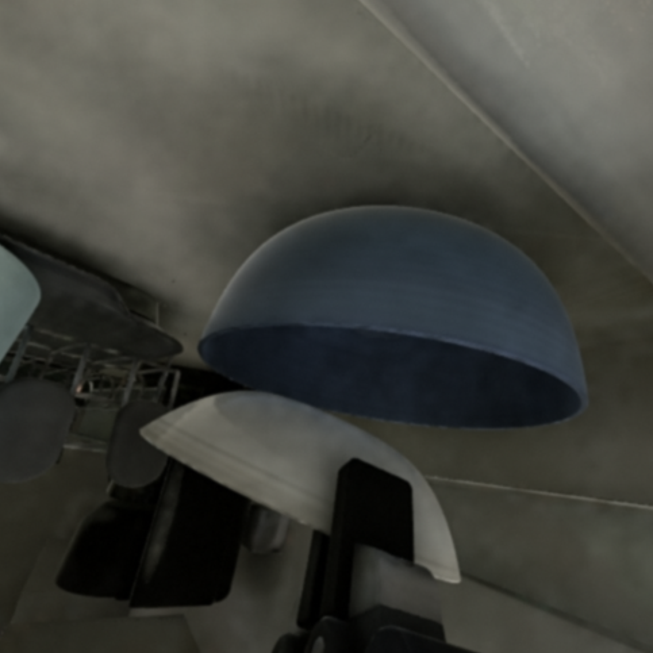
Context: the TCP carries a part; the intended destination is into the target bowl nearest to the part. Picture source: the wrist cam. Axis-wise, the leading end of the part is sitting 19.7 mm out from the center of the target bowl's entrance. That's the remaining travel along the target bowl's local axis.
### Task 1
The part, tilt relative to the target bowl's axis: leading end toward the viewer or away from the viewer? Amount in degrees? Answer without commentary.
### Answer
Away, 3°

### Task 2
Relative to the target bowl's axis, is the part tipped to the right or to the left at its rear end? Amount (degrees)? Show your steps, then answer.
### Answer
Leading end at [332, 427]
30 mm back along its center line: [303, 491]
If it were straight, that would be at [320, 496]
The difference has a component of 17.3 px to the left
At about 2.32 px/mm, that's 17.3 / 2.32 = 7.5 mm
Its rear end leans asin(7.5 / 30) = 14° that way, so its leading end points to the right
Final answer: Left, 14°

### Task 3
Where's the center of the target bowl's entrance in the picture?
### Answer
[380, 395]

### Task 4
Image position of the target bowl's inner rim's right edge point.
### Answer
[551, 423]

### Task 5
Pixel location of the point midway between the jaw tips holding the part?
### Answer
[366, 482]

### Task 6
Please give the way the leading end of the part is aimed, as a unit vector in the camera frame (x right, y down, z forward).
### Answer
[0.40, -0.86, 0.31]

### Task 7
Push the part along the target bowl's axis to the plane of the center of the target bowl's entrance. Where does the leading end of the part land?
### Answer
[339, 385]

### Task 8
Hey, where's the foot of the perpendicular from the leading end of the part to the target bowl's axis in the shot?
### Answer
[374, 435]
